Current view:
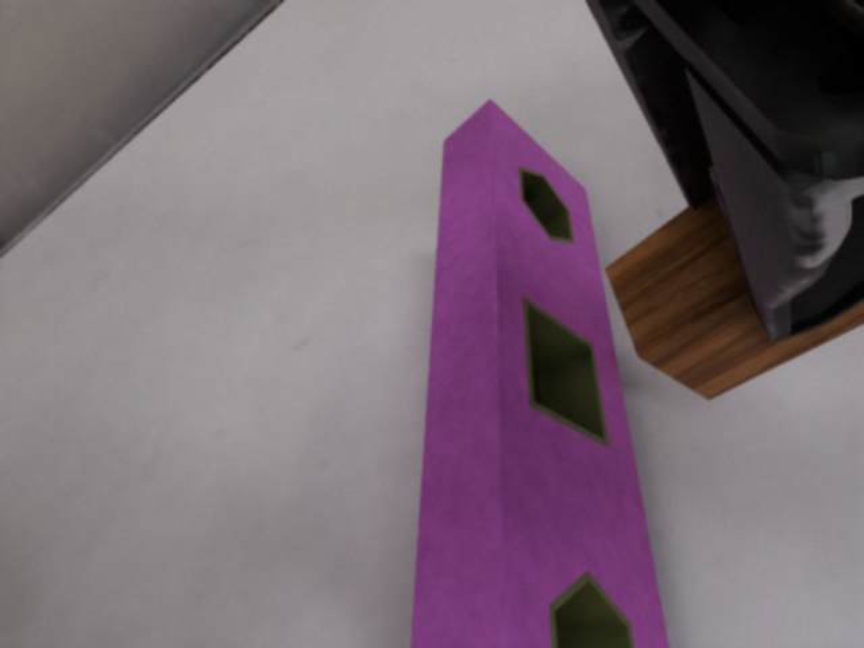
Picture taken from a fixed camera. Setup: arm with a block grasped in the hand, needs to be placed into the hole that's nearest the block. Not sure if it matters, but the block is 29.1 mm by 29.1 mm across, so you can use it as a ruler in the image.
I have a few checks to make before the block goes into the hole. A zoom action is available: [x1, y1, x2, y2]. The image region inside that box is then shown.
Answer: [450, 150, 760, 460]
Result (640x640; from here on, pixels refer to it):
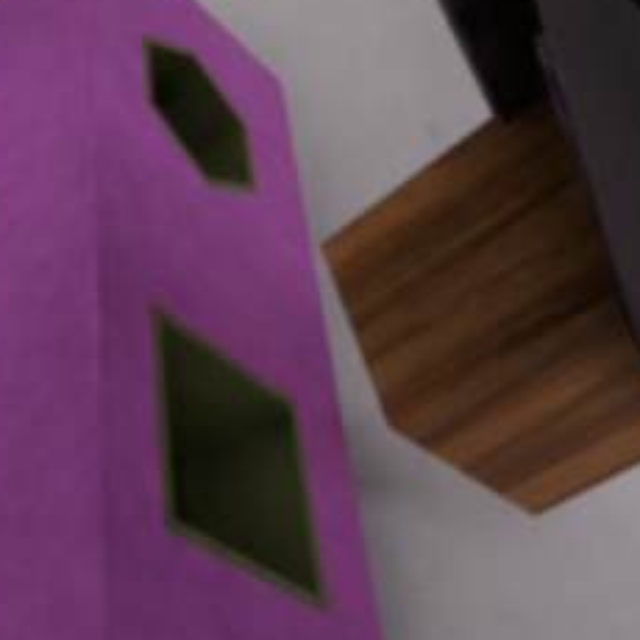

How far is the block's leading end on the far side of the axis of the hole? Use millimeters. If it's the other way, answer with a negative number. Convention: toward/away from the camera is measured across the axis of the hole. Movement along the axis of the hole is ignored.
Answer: 0.4

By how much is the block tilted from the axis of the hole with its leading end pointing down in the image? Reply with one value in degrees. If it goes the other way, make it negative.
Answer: 8.8

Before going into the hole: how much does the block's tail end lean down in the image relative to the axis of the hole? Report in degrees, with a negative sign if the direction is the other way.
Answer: -8.8

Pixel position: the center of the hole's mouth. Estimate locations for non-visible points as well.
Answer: (238, 456)

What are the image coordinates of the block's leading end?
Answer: (423, 378)

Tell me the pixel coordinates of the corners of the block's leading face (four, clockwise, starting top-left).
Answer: (317, 244), (452, 339), (534, 519), (387, 429)

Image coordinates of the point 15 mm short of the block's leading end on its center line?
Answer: (538, 308)

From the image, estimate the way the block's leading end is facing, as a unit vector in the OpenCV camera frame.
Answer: [-0.62, 0.54, 0.57]

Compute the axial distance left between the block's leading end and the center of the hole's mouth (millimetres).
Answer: 26.8

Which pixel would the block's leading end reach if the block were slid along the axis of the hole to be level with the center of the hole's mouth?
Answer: (239, 455)

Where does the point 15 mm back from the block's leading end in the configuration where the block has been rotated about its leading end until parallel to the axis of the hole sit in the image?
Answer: (548, 326)
